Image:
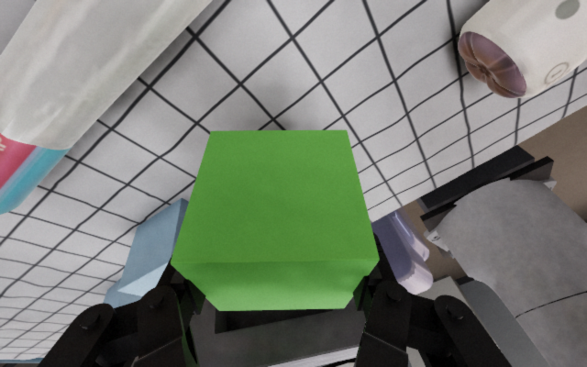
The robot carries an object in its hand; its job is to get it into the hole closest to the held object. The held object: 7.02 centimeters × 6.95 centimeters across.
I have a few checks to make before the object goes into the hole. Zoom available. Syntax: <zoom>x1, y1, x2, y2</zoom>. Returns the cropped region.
<zoom>190, 47, 510, 367</zoom>
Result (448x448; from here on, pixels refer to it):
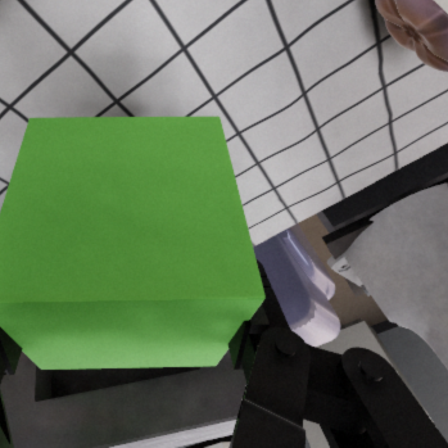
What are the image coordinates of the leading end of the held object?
(129, 285)
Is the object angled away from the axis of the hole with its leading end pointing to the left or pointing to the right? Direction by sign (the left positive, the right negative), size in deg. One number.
0
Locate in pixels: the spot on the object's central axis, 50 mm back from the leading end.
(125, 225)
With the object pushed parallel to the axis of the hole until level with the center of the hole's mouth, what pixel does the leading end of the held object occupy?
(131, 306)
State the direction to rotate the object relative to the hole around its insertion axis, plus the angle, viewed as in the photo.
counterclockwise, 9°
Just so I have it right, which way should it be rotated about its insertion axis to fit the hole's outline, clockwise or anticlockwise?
Anticlockwise
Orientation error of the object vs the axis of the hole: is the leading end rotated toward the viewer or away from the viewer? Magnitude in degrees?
Away, 4°
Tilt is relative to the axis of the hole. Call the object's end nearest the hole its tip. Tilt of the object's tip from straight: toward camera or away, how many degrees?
Away, 4°
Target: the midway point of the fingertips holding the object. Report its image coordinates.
(126, 259)
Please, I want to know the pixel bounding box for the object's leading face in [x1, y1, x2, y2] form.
[40, 222, 216, 370]
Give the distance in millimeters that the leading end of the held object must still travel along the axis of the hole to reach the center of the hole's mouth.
22 mm
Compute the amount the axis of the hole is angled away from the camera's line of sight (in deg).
25°
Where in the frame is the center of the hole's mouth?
(111, 306)
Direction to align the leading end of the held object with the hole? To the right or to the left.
Left
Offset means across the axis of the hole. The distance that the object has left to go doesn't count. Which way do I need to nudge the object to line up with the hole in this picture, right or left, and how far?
Left, 10 mm
